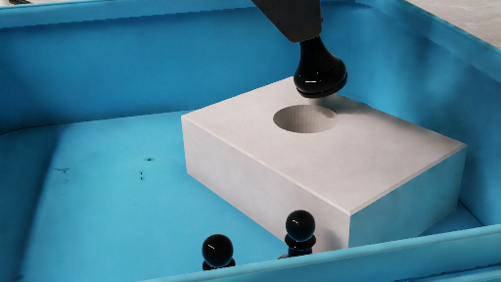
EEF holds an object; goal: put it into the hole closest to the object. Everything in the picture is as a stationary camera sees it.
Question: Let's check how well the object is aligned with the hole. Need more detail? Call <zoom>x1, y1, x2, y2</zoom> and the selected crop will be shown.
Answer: <zoom>210, 20, 400, 210</zoom>
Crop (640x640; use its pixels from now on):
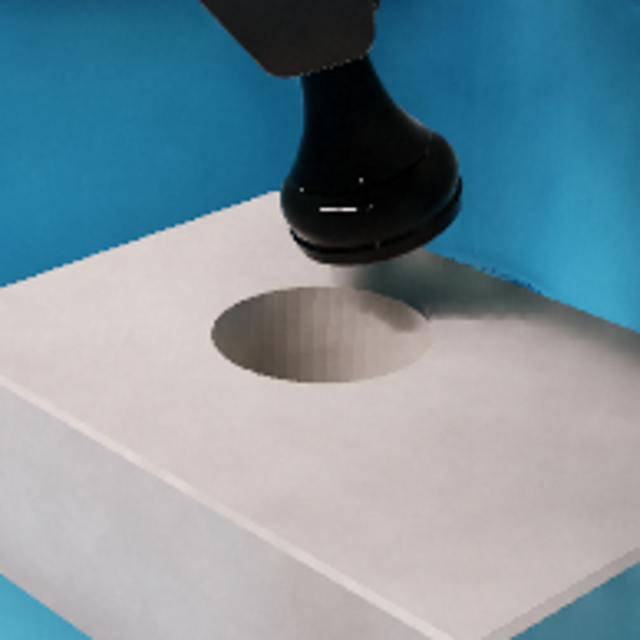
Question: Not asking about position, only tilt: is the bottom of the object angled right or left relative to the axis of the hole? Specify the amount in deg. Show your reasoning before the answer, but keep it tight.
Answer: Bottom at (379, 220)
10 mm back along its center line: (356, 142)
If it were straight, that would be at (382, 134)
The difference has a component of 26.0 px left
At about 9.37 px/mm, that's 26.0 / 9.37 = 2.8 mm
Its top leans asin(2.8 / 10) = 16° that way, so its bottom points right
Answer: right, 16°
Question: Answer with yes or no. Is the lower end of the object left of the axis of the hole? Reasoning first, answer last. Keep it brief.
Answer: Bottom at (379, 220), hole at (321, 332)
Gap along the axis ≈ 8.0 mm
Pushed straight in, it lands at (377, 286)
Its miss has a component of 54.8 px right
Scale that way ≈ 9.17 px/mm
Offset = 54.8 / 9.17 = 6.0 mm
Answer: no
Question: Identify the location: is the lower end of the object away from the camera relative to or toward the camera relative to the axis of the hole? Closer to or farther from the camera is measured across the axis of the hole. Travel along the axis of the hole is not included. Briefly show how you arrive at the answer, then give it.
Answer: Bottom at (379, 220), hole at (321, 332)
Gap along the axis ≈ 8.0 mm
Pushed straight in, it lands at (377, 286)
Its miss has a component of 47.0 px away from the camera
Scale that way ≈ 3.91 px/mm
Offset = 47.0 / 3.91 = 12.0 mm
Answer: away
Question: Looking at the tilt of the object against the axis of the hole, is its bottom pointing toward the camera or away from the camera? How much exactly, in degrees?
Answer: away, 7°
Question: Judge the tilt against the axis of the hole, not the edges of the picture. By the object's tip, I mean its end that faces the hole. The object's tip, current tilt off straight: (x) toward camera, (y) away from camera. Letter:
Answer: y
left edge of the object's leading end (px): (295, 240)
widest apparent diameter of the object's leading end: 176 px
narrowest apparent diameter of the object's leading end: 83 px
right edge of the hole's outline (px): (432, 334)
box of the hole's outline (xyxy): [210, 286, 432, 383]
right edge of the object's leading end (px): (465, 200)
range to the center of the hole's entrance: 19.3 cm
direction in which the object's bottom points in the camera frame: [0.32, 0.79, 0.52]
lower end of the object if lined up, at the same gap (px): (322, 264)
